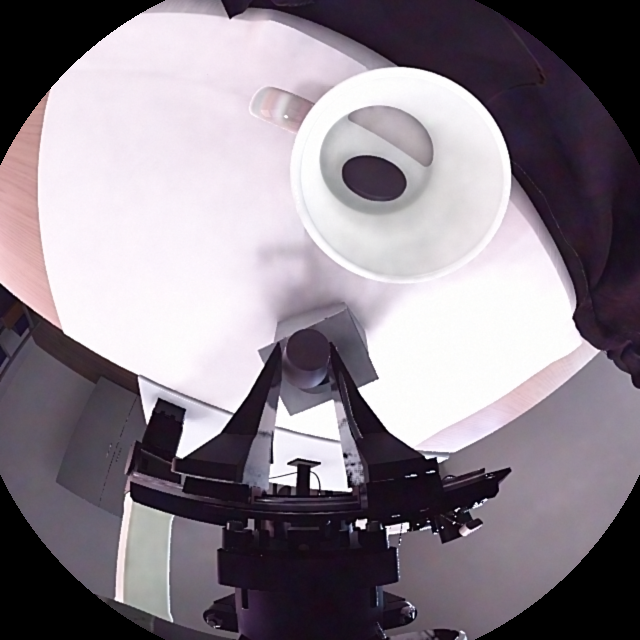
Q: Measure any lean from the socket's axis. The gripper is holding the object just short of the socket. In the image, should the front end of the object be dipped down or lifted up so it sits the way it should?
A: up

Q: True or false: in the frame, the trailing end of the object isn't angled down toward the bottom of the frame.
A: True

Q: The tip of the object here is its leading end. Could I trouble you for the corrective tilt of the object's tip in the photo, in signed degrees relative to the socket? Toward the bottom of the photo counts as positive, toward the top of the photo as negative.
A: -24°

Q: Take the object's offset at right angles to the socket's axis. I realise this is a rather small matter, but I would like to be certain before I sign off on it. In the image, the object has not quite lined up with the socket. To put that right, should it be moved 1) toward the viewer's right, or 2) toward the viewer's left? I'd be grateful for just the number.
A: 1

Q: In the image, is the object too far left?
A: Yes

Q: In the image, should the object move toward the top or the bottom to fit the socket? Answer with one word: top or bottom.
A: bottom

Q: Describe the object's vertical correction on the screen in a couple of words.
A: Move it down

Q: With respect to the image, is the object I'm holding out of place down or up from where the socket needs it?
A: up

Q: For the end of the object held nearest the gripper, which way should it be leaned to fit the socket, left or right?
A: left
